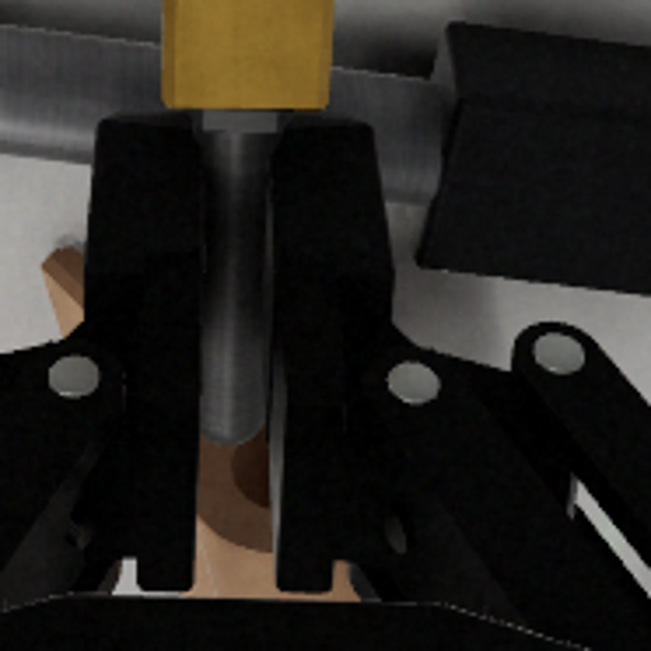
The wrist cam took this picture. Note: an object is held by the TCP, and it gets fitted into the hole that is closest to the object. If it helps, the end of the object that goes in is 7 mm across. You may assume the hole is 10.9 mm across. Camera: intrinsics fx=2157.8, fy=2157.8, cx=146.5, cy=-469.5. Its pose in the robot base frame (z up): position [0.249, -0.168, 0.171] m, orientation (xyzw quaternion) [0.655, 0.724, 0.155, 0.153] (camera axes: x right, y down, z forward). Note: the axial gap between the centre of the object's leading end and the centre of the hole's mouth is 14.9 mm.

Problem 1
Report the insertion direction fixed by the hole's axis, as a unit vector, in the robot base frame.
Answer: [0.95, 0.30, 0.00]
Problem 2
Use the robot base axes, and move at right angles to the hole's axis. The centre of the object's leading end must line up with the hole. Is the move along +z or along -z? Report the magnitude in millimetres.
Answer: -z, 9.7 mm
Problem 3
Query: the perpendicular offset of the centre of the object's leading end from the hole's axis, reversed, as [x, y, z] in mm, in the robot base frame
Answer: [-0.9, 3.0, -9.7]
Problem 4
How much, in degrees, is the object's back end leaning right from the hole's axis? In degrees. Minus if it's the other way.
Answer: 13
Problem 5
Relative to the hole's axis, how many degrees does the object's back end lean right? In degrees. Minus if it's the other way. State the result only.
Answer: 13
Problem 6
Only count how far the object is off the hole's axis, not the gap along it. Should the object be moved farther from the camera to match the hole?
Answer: Yes
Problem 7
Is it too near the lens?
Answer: Yes
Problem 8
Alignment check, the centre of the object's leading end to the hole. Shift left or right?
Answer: right
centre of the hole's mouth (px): x=291, y=459
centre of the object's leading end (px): x=226, y=432
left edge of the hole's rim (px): x=232, y=476
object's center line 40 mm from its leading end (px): x=241, y=25
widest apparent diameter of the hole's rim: 123 px
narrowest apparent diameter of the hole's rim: 98 px
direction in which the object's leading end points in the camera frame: [-0.01, 0.92, 0.38]
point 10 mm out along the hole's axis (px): x=270, y=378
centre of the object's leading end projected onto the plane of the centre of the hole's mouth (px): x=260, y=556
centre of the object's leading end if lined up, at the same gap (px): x=259, y=337
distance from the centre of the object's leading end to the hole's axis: 10.2 mm
